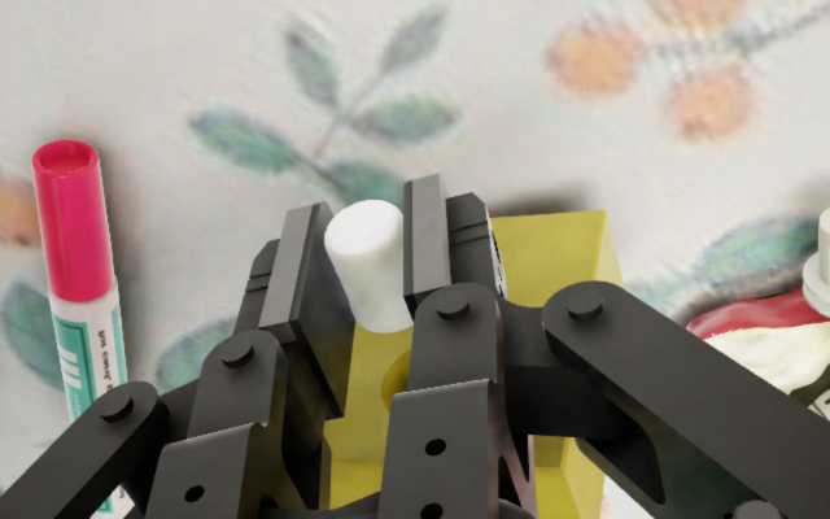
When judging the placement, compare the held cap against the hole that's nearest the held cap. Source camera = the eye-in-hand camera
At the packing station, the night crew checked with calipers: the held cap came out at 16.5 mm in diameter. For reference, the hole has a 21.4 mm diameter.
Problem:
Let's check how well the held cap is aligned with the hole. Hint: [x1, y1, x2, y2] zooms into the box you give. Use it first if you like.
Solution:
[250, 130, 620, 500]
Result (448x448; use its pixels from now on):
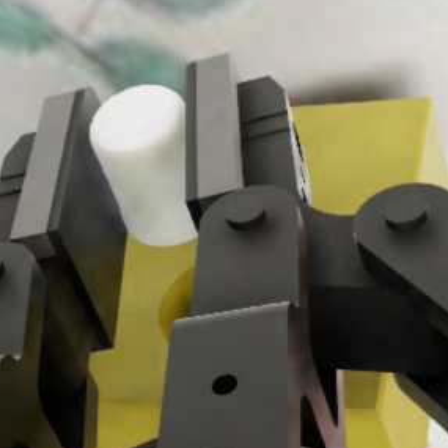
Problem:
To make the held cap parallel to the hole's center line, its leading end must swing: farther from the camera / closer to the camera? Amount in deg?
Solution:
3 degrees closer
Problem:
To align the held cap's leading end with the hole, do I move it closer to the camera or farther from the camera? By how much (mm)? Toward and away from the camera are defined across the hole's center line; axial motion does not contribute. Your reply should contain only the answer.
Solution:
4 mm closer
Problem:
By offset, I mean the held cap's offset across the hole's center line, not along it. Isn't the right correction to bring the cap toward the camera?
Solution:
Yes
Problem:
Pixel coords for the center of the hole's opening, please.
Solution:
(219, 303)
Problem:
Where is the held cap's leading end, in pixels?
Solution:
(175, 205)
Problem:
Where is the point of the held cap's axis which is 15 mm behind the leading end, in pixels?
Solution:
(144, 138)
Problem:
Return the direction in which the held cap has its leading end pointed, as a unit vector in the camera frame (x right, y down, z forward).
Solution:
[0.28, 0.68, 0.67]
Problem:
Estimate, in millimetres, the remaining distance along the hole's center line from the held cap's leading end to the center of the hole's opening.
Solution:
20 mm
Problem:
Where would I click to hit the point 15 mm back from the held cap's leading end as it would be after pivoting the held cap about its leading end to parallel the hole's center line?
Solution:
(142, 135)
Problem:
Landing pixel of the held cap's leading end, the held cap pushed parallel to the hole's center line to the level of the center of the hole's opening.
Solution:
(214, 288)
